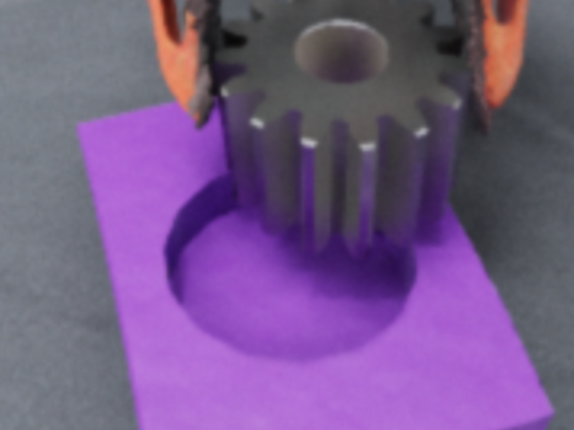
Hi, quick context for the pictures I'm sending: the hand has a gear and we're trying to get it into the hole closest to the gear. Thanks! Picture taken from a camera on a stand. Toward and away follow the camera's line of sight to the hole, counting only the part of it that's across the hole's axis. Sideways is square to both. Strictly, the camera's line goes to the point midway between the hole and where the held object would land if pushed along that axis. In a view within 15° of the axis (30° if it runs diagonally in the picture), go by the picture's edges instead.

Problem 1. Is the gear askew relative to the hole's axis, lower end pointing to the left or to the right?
right
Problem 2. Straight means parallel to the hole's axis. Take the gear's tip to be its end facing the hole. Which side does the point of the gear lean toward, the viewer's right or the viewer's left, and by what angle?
The viewer's right, 2°
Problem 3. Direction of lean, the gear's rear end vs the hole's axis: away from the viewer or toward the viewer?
toward
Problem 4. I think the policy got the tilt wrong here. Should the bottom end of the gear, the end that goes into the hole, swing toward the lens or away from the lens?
toward
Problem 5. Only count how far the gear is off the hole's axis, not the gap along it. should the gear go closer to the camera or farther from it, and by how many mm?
closer to the camera, 14.4 mm
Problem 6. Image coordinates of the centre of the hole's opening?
(290, 250)
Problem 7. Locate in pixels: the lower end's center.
(342, 164)
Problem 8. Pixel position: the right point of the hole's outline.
(417, 261)
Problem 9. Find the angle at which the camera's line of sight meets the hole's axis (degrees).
41°
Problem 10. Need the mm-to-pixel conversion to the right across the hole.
5.5
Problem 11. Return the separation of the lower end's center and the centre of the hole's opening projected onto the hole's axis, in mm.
7.6 mm
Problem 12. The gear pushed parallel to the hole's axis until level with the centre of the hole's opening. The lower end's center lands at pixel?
(340, 195)
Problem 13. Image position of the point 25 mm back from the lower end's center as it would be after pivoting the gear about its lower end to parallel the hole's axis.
(346, 49)
